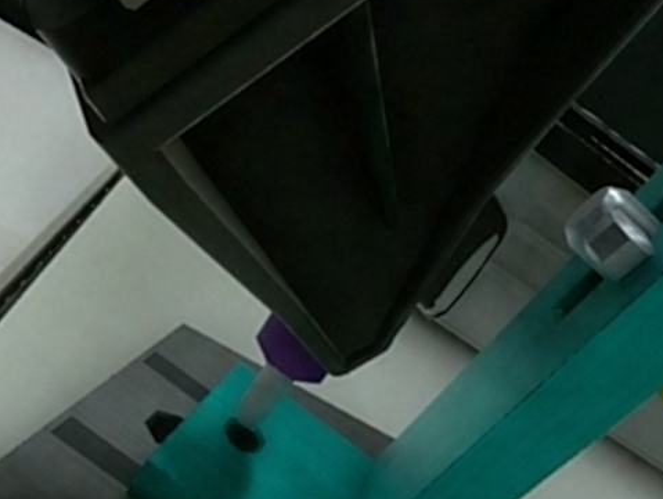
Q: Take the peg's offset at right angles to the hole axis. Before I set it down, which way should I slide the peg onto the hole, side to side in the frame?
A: Right
